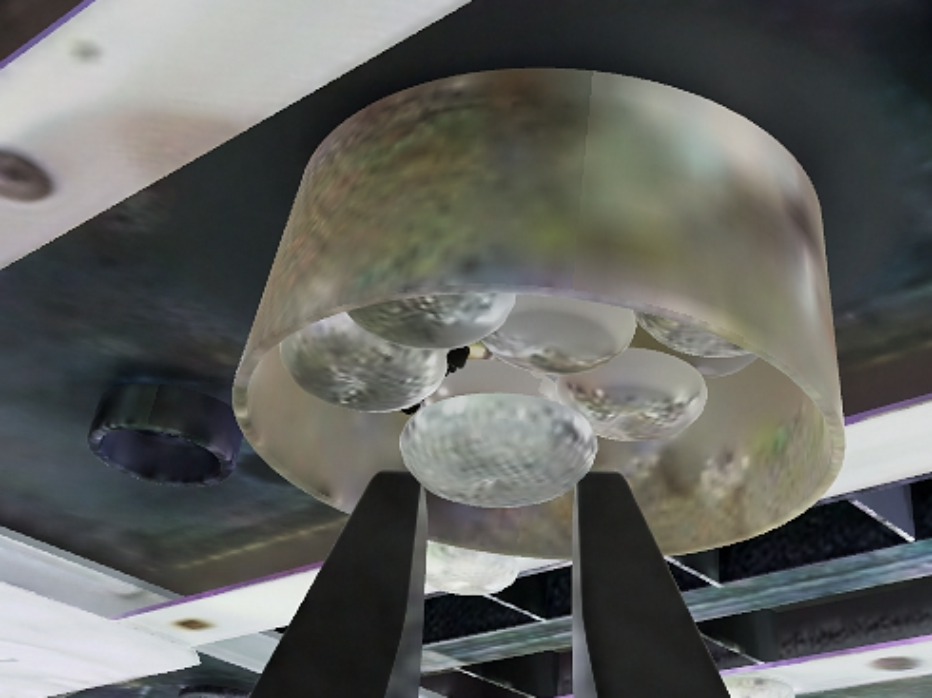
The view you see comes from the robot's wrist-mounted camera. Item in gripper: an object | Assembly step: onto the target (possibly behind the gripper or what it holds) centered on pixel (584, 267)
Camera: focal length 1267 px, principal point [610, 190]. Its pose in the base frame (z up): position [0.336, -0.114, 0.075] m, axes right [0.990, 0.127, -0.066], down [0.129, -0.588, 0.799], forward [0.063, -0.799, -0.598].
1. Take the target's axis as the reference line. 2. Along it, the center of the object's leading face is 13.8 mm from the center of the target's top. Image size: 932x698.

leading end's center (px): [499, 436]
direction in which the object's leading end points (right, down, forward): [-0.02, -0.81, 0.59]
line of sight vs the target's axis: 57°
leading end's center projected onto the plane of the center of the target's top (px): [518, 290]
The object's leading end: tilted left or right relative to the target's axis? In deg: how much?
left, 5°
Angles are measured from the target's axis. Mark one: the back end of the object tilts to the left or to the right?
right
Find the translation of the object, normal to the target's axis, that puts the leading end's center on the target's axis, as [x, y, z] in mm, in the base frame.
[5.2, 4.9, 0.0]
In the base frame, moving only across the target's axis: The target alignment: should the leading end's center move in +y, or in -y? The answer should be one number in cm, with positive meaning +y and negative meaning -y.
0.49
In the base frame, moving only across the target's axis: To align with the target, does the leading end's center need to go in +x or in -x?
+x
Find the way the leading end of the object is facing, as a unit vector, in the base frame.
[-0.08, 0.00, -1.00]
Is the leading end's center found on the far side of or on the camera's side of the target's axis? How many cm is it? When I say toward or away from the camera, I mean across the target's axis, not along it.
far side, 0.47 cm
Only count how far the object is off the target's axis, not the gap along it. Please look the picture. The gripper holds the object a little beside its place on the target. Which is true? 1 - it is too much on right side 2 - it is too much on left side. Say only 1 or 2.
2
